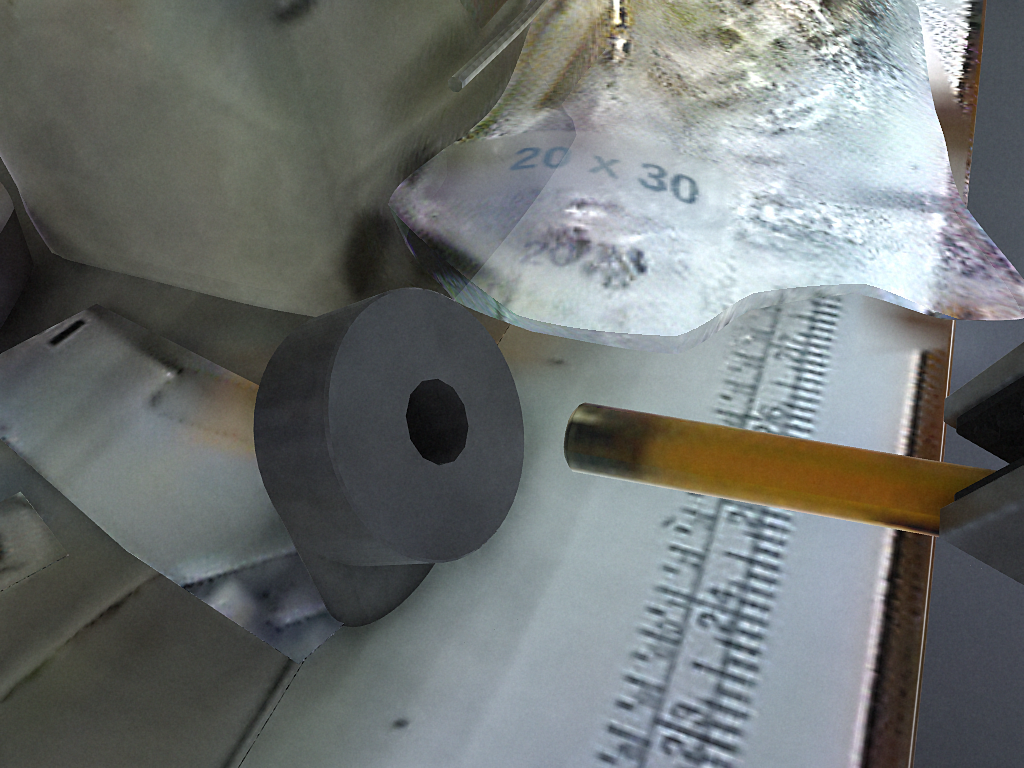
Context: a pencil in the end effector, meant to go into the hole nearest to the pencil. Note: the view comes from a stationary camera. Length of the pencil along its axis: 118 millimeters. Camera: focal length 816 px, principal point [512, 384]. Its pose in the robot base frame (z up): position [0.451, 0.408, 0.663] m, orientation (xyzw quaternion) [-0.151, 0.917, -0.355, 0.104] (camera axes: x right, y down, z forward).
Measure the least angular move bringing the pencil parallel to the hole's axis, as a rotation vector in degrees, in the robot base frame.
[0, 25, 0]

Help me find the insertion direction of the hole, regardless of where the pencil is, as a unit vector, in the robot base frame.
[0.86, 0.00, -0.50]

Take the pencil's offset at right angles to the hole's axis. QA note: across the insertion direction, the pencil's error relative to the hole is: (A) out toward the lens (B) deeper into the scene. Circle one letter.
B

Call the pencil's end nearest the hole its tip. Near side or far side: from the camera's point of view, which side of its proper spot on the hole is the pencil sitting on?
Far side

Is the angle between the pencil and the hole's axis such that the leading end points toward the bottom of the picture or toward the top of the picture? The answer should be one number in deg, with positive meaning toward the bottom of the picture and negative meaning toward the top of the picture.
-19

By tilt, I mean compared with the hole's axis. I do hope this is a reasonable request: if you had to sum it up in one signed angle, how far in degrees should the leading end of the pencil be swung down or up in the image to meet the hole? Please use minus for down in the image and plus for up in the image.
-19°

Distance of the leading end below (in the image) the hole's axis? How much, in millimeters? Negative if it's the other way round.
6.5

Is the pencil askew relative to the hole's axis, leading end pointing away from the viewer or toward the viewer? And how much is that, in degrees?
toward, 17 degrees
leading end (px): [572, 435]
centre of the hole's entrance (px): [438, 421]
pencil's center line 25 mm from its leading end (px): [724, 461]
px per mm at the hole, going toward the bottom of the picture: 5.6
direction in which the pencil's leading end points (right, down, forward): [-0.92, -0.14, 0.36]
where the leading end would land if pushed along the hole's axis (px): [468, 452]
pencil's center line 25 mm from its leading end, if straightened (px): [708, 413]
